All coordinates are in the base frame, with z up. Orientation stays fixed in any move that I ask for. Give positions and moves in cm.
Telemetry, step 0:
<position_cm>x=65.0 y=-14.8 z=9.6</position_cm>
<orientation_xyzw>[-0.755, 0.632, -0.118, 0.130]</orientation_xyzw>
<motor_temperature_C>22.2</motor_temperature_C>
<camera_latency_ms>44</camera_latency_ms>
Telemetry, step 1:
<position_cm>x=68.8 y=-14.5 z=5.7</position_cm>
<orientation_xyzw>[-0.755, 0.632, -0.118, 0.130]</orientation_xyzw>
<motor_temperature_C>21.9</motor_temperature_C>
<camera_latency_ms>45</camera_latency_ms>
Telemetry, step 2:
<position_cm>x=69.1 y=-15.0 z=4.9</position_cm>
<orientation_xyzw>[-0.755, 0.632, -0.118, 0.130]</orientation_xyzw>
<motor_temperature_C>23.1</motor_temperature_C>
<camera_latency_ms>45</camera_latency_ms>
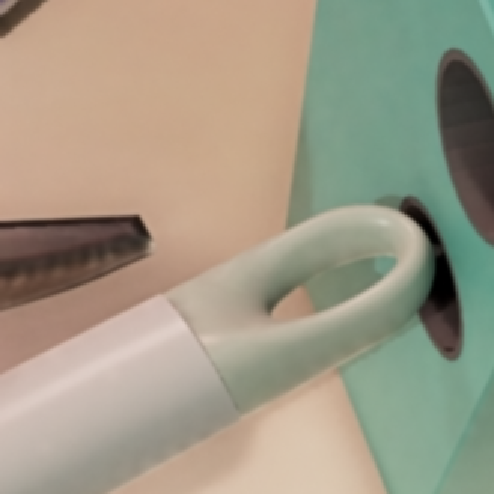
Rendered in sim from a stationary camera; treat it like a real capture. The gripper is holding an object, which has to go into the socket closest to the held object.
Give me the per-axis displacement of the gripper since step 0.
x=4.1 y=-0.2 z=-4.7
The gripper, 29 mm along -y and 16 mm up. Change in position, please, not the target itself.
x=0.0 y=-2.9 z=1.6
